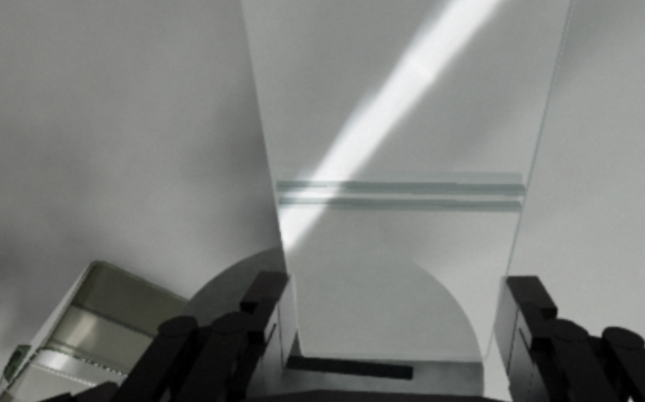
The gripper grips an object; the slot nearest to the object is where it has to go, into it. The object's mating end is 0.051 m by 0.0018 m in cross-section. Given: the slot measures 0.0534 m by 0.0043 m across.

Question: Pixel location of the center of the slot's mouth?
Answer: (317, 364)
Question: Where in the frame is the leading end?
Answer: (393, 357)
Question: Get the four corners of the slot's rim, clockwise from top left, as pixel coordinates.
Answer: (226, 349), (413, 366), (412, 380), (222, 362)
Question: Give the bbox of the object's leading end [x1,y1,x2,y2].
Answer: [302, 352, 485, 363]
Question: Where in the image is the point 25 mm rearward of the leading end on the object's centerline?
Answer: (395, 294)
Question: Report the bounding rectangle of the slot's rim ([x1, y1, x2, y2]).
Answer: [222, 349, 413, 380]
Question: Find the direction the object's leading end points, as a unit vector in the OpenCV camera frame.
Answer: [0.01, 0.70, 0.72]
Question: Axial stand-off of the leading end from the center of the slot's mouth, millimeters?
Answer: 2.5 mm
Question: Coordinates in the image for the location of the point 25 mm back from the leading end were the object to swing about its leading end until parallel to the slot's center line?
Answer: (396, 308)
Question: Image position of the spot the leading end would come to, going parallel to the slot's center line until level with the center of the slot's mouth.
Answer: (393, 362)
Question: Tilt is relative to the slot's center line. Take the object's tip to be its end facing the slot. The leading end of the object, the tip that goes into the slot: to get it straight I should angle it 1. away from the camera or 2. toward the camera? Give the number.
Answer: 1
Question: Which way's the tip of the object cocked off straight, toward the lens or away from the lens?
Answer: Toward
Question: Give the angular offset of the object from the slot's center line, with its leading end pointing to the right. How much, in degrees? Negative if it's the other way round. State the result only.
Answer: -1
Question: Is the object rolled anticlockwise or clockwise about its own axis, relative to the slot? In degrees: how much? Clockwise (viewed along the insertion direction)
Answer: 4° anticlockwise
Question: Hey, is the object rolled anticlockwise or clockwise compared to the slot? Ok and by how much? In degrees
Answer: 4° anticlockwise
